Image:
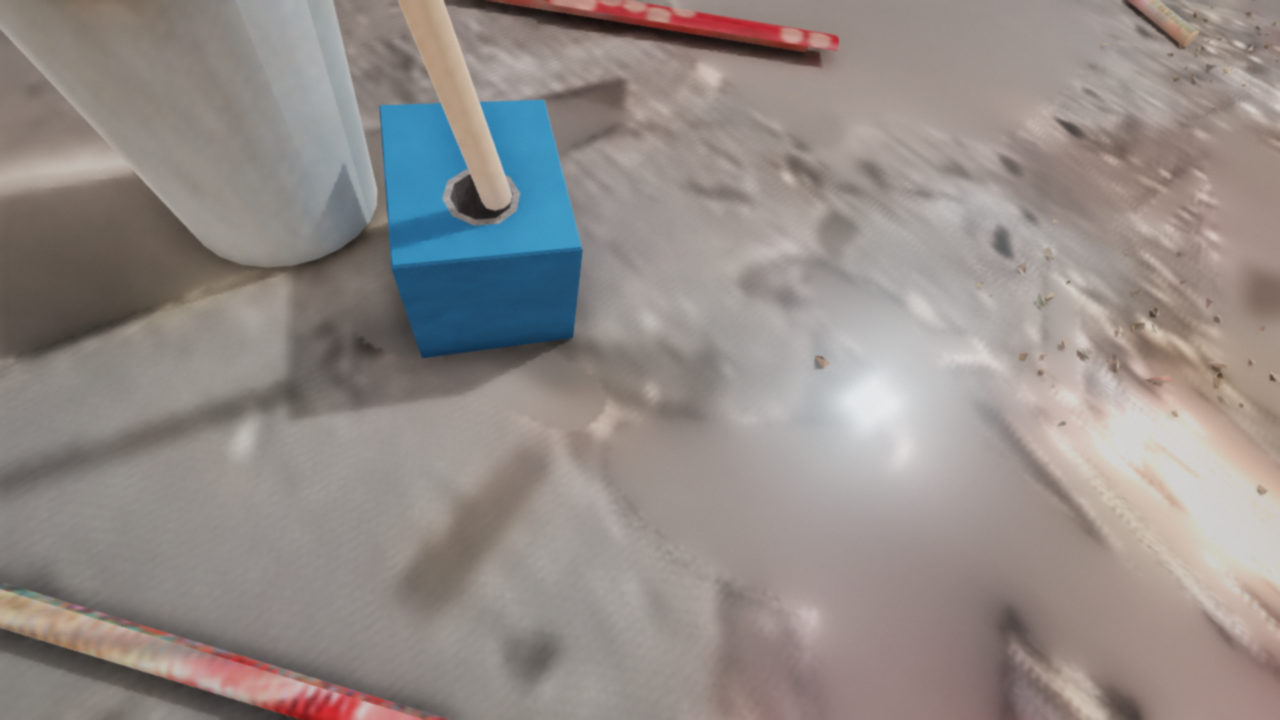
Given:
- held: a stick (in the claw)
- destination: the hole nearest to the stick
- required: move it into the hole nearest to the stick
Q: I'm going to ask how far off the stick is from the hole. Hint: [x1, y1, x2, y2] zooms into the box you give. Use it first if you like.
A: [320, 10, 620, 310]
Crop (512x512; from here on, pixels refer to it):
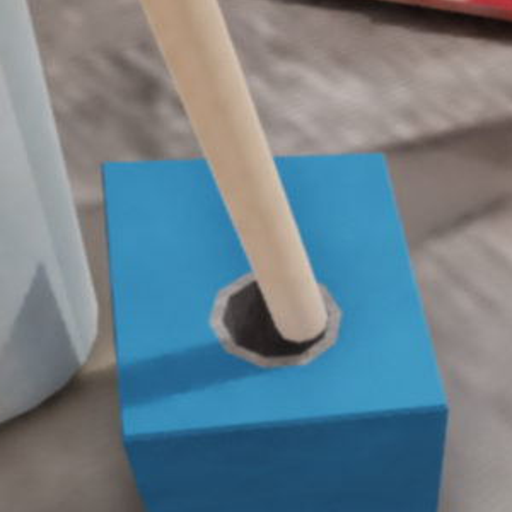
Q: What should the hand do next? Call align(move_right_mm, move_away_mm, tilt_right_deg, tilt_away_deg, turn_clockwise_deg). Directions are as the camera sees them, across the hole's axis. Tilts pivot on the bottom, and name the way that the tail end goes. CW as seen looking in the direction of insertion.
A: align(-2.5, 2.8, 13, -4, 0)
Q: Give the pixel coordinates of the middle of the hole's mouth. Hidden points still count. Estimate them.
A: (276,317)
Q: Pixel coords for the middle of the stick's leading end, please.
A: (303,325)
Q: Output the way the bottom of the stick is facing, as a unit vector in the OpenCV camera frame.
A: [0.07, 0.50, 0.86]
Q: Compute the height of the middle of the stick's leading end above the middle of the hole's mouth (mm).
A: 1.7
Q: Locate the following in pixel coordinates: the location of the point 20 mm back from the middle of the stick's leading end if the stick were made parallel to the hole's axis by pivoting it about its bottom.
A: (289,141)
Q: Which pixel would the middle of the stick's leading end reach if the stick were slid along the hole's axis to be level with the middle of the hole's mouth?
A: (304,338)
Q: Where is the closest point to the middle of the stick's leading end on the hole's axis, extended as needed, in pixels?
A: (274,304)
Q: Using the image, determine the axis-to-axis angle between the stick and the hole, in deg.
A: 13
